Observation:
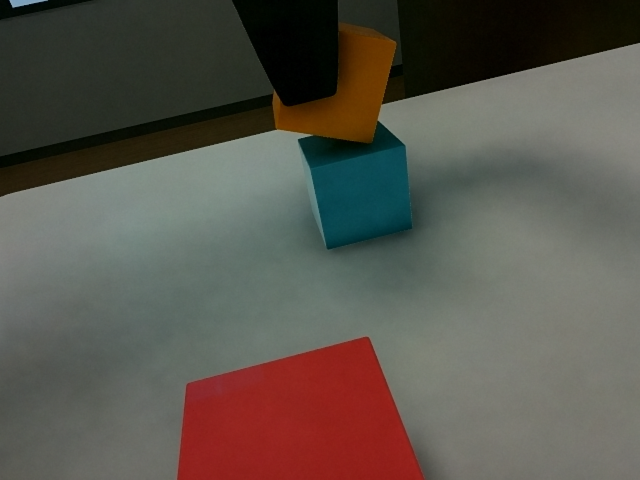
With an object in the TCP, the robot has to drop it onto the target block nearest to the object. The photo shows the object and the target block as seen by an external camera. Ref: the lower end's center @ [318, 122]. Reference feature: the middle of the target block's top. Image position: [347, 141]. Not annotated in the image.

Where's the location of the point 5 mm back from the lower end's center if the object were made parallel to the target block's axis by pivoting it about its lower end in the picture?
[316, 111]

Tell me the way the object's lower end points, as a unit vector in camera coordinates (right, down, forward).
[-0.19, 0.85, 0.48]

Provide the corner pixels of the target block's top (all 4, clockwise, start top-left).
[296, 138], [378, 118], [406, 144], [309, 168]

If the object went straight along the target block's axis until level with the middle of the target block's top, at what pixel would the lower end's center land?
[322, 141]

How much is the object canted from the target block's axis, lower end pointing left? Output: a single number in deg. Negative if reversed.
+21.1

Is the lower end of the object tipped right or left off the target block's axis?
left

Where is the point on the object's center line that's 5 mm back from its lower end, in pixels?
[321, 111]

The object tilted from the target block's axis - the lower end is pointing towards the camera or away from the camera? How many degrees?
towards, 1.0 deg

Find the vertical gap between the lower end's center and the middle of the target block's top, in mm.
8.8 mm

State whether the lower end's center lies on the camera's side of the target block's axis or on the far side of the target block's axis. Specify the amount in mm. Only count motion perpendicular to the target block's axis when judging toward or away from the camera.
far side, 5.3 mm

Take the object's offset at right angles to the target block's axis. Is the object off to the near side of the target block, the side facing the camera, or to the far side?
far

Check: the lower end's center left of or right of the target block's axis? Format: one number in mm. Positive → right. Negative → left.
-10.9

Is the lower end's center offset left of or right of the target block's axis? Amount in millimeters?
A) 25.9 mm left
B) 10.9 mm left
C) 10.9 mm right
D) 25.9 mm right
B
